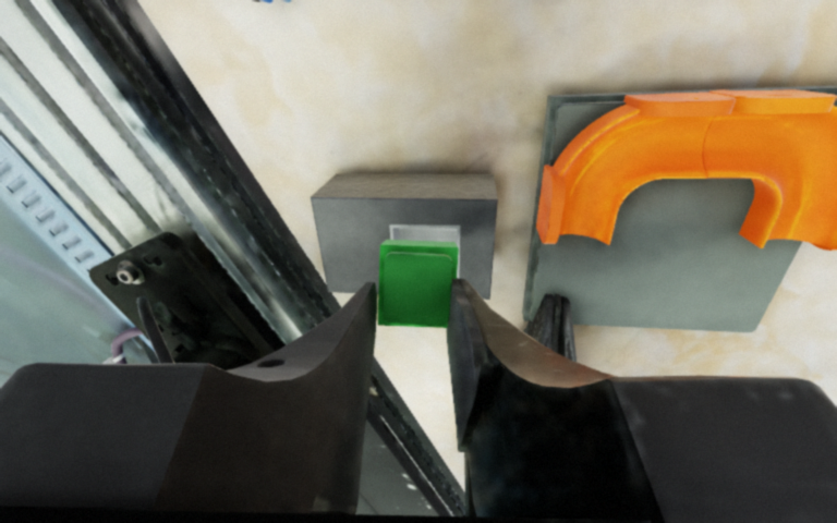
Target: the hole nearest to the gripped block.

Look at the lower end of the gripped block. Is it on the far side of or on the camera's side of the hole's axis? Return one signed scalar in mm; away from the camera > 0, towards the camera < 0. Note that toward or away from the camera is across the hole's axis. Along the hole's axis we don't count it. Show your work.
Leading end at [418, 276], hole at [425, 258]
Gap along the axis ≈ 23.6 mm
Pushed straight in, it lands at [424, 251]
Its miss has a component of 6.8 px towards the camera
Scale that way ≈ 1.78 px/mm
Offset = 6.8 / 1.78 = 3.8 mm
Answer: -3.8
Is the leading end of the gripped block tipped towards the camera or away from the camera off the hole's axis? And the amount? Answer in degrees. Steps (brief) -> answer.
If it were straight, the gripped block would be seen about 33° from end-on
It's seen about 12° from end-on
Its back end leans 33 - 12 = 21° towards the camera, so its leading end points away from the camera
Answer: away, 21°
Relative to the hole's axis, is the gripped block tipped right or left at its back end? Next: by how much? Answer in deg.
right, 2°
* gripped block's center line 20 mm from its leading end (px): [418, 287]
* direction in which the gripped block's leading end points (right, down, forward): [0.01, -0.16, 0.99]
